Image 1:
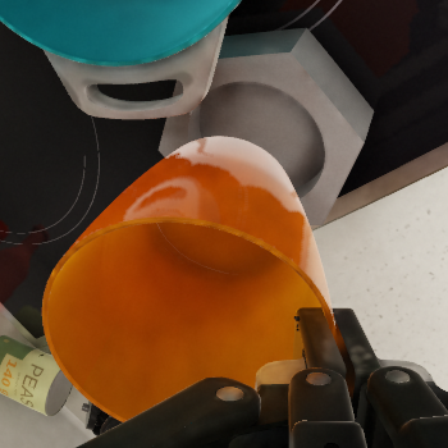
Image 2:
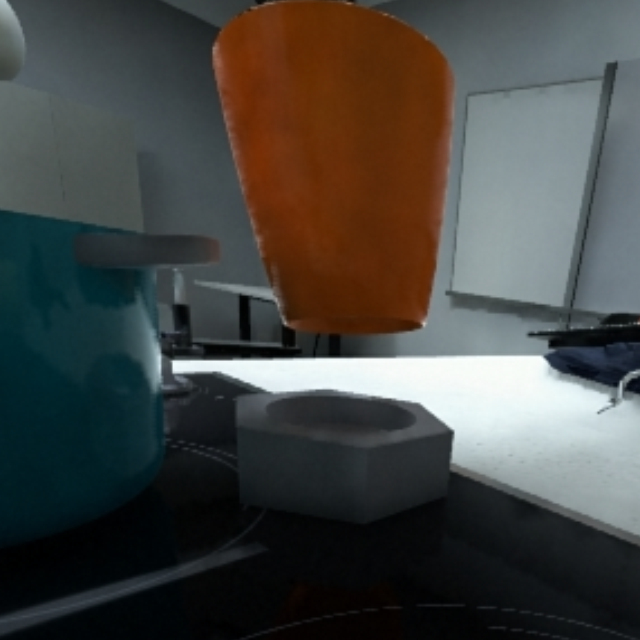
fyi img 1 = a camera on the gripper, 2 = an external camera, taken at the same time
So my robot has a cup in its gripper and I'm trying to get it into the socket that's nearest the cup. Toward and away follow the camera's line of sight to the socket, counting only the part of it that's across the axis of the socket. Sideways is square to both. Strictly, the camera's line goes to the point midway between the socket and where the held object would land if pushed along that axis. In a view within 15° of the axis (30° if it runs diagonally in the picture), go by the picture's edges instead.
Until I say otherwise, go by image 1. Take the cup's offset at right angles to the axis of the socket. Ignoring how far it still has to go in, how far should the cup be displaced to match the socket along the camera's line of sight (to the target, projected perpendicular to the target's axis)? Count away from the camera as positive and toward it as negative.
-4 mm
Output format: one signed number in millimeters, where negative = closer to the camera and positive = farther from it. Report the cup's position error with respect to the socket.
4
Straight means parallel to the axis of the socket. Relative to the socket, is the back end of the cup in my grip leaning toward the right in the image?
Yes
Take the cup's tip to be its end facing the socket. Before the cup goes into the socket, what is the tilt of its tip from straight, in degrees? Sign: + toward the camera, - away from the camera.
-11°
